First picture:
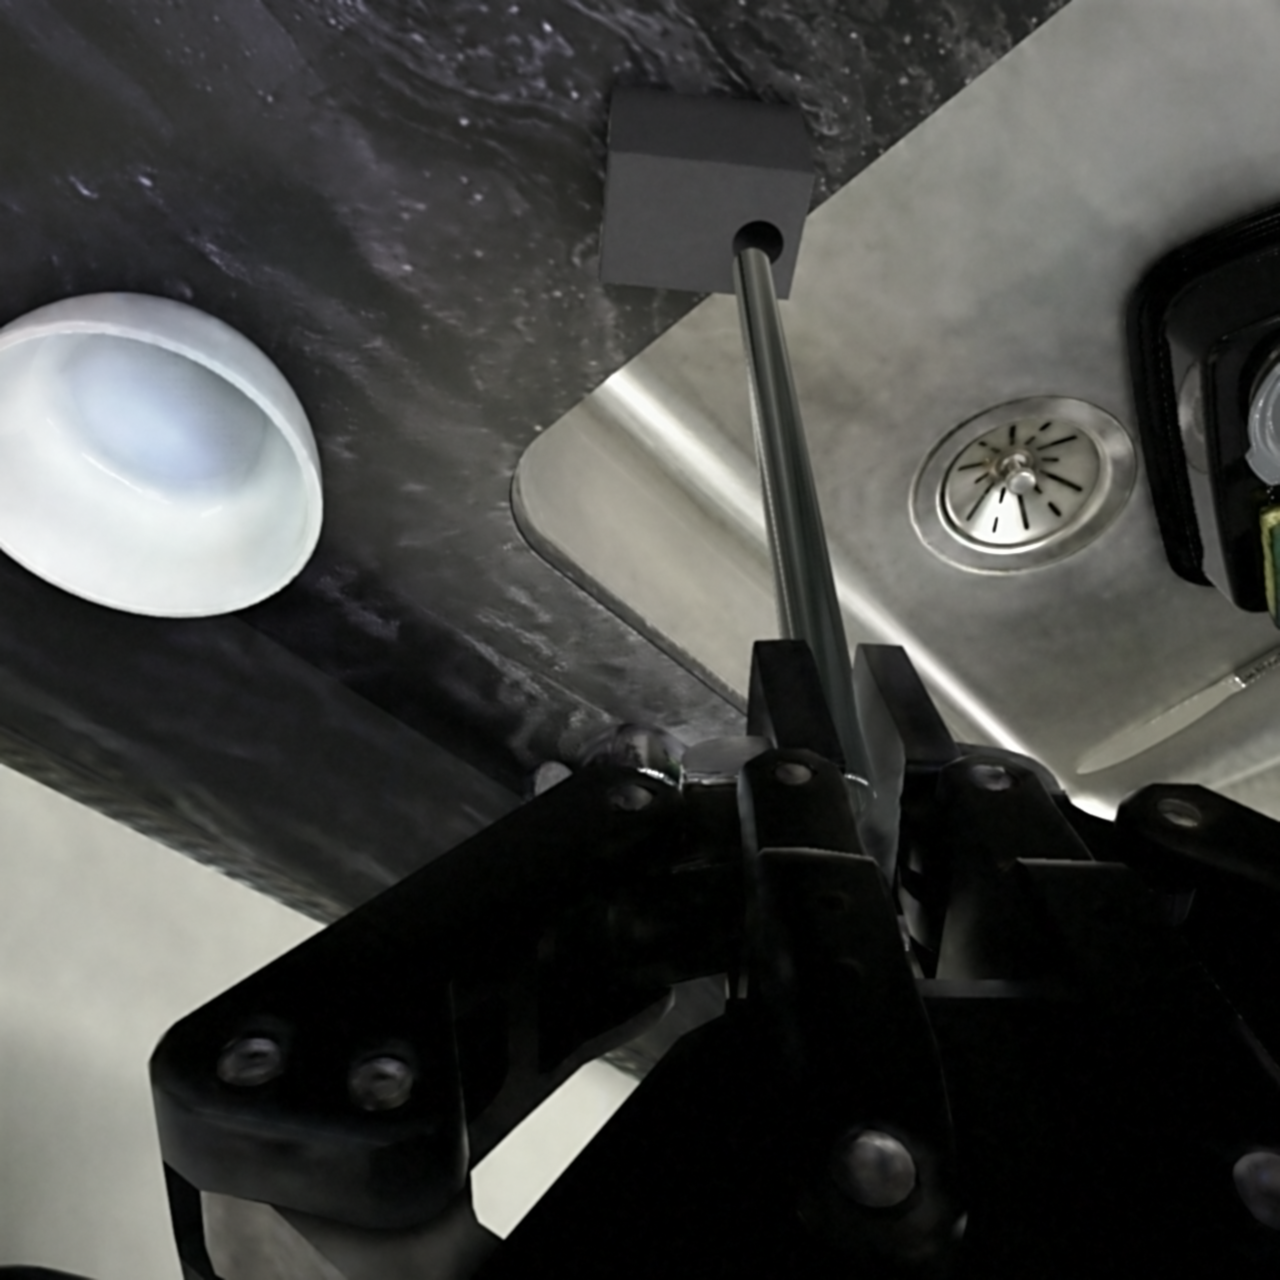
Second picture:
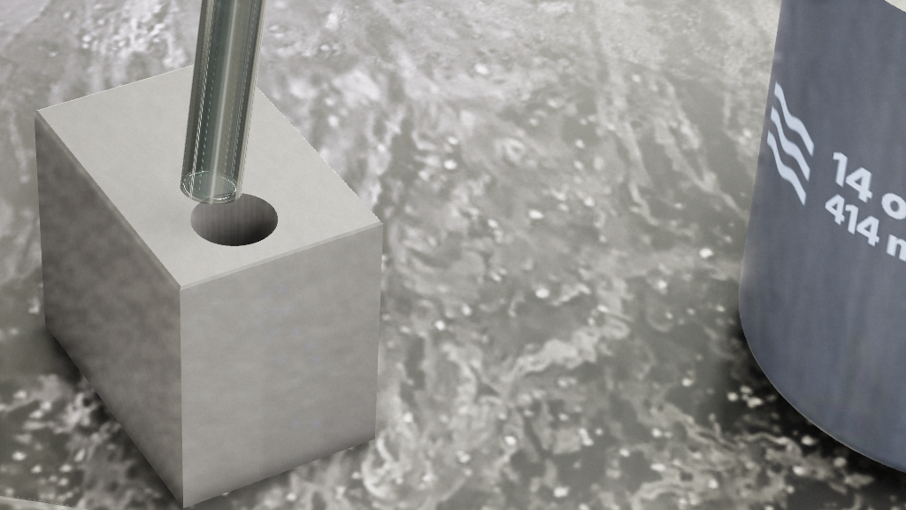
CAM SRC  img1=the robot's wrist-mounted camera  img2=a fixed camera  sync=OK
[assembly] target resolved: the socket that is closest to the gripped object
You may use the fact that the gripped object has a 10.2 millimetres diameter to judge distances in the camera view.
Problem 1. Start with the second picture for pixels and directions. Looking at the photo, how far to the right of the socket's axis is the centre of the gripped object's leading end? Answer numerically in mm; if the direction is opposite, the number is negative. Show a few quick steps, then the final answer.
Leading end at (210, 187), socket at (234, 219)
Gap along the axis ≈ 6.4 mm
Pushed straight in, it lands at (211, 219)
Its miss has a component of 23.0 px to the left
Scale that way ≈ 6.13 px/mm
Offset = 23.0 / 6.13 = 3.8 mm
Answer: -3.8

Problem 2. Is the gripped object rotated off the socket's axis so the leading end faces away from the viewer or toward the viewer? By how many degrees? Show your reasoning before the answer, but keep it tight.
If it were straight, the gripped object would be seen about 53° from end-on
It's seen about 59° from end-on
Its rear end leans 59 - 53 = 6° away from the viewer, so its leading end points toward the viewer
Answer: toward, 6 degrees

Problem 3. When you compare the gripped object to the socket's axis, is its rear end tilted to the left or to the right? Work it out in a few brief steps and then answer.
Leading end at (210, 187)
20 mm back along its center line: (224, 81)
If it were straight, that would be at (210, 86)
The difference has a component of 14.0 px to the right
At about 6.34 px/mm, that's 14.0 / 6.34 = 2.2 mm
Its rear end leans asin(2.2 / 20) = 6° that way, so its leading end points to the left
Answer: right

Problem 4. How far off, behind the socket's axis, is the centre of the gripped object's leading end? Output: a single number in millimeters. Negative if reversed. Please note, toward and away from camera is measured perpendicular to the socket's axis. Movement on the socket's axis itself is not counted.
0.0
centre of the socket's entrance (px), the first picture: (757, 245)
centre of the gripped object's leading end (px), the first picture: (751, 266)
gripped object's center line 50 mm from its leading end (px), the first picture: (762, 336)
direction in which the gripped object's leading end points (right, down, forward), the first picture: [0.02, -0.59, 0.81]
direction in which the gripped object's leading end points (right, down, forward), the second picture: [-0.15, 0.83, 0.53]
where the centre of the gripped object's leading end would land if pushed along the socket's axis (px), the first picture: (749, 255)
